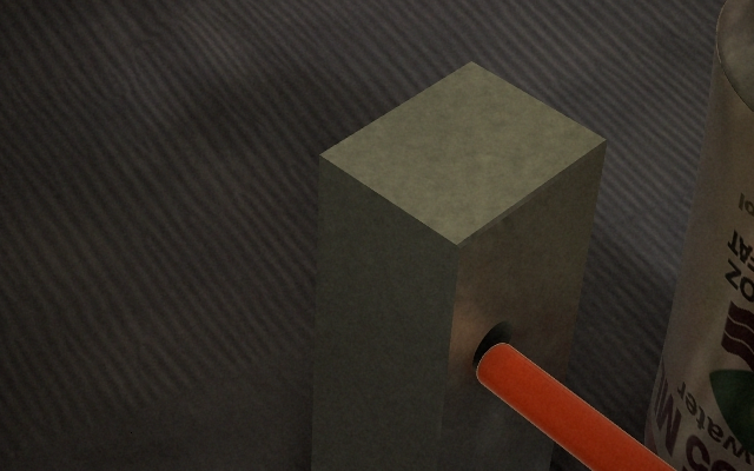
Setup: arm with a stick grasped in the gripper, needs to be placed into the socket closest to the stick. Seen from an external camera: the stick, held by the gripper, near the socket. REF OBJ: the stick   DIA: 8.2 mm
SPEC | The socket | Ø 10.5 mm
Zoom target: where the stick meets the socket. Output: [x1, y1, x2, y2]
[410, 250, 620, 460]
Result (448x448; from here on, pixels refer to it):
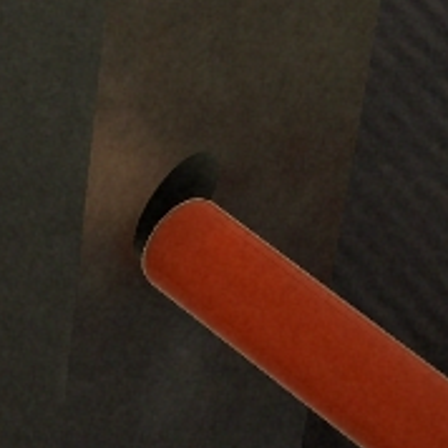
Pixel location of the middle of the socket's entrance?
[176, 206]
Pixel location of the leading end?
[179, 240]
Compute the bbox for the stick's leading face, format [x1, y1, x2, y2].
[140, 196, 217, 284]
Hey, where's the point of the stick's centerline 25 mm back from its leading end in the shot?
[400, 409]
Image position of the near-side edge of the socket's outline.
[154, 191]
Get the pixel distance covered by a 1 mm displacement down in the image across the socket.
12.4
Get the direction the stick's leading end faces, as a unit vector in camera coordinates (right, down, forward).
[-0.62, -0.46, 0.63]
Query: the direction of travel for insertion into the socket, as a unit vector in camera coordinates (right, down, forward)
[-0.72, -0.49, 0.49]
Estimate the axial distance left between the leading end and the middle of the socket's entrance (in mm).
2 mm
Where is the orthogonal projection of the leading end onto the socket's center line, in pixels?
[194, 218]
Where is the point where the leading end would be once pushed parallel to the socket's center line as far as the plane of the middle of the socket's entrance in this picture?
[161, 228]
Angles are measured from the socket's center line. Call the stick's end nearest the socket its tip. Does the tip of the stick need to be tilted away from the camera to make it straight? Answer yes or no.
no
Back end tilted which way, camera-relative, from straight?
Toward the camera.
